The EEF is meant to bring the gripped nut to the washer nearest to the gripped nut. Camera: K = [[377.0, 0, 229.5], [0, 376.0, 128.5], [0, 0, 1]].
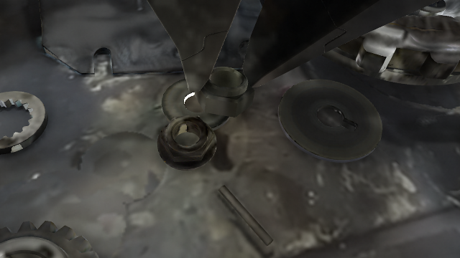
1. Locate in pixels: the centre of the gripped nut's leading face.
[223, 99]

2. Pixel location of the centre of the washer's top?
[197, 101]

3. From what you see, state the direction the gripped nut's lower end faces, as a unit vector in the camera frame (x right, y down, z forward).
[-0.13, 0.76, 0.64]

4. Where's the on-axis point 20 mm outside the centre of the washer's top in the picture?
[198, 65]

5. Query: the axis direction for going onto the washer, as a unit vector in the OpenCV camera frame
[-0.09, 0.61, 0.79]

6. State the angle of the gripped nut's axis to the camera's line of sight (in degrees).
55°

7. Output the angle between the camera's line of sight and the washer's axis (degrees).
42°

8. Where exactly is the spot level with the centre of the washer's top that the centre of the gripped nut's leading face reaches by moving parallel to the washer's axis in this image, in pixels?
[222, 108]

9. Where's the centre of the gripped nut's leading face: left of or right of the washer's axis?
Right

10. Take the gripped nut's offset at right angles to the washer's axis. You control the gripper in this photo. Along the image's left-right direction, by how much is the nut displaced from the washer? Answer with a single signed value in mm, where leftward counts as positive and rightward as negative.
-10.0 mm

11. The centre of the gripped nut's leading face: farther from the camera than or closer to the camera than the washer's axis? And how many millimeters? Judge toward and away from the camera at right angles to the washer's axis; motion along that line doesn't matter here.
Closer, 2.8 mm

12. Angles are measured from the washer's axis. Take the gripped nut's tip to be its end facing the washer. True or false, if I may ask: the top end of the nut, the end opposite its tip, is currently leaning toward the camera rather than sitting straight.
False

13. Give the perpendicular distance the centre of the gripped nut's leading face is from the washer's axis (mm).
10.4 mm

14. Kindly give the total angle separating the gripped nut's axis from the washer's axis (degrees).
13°
